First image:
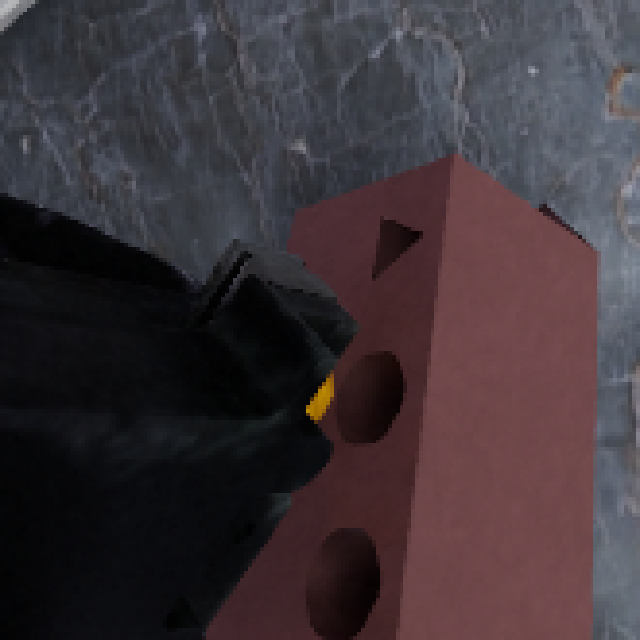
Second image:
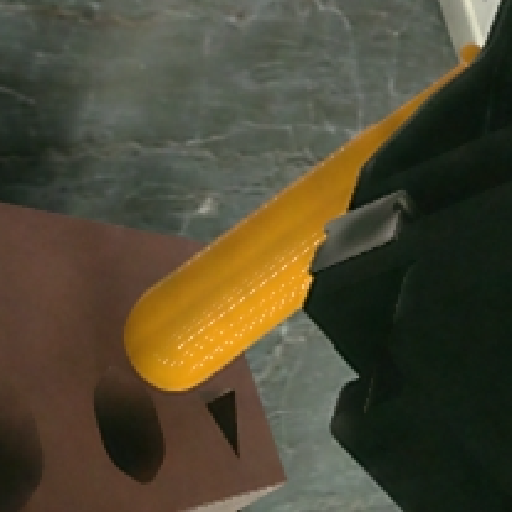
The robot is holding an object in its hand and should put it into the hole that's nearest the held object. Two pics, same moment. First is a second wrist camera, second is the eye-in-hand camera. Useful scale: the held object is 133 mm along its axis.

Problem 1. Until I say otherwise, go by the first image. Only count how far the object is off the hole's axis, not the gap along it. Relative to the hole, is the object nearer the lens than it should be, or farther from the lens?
Farther
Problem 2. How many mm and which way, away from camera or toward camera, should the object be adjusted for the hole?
6 mm toward the camera.
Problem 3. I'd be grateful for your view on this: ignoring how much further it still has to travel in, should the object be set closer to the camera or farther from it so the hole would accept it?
closer
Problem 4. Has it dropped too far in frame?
Yes
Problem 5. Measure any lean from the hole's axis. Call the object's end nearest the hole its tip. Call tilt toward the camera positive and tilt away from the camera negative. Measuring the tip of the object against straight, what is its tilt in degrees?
+11°
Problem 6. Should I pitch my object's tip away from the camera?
Yes.
